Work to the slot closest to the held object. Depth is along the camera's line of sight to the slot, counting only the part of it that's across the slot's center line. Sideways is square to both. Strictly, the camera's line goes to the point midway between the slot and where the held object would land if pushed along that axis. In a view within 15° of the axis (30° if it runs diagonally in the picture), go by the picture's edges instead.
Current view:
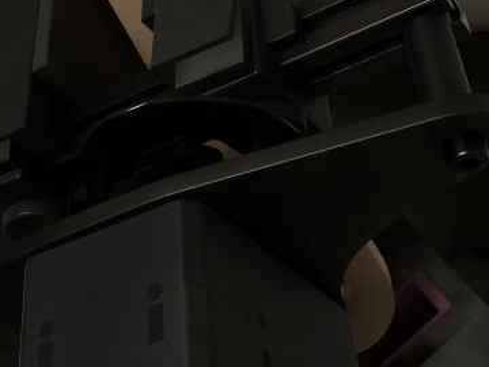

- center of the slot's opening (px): (380, 337)
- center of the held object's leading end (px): (359, 340)
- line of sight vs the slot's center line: 39°
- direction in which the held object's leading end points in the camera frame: [0.49, 0.86, 0.15]
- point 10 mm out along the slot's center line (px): (356, 311)
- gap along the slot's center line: 7 mm
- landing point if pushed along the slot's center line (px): (377, 358)

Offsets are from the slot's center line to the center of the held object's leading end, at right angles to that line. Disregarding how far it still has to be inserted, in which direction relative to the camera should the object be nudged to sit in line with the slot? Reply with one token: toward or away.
away

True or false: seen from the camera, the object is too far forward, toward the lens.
True

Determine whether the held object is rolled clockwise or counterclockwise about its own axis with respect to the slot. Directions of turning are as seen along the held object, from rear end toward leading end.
clockwise

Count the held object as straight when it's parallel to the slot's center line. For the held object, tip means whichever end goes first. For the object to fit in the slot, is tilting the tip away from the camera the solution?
Yes
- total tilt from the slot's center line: 22°
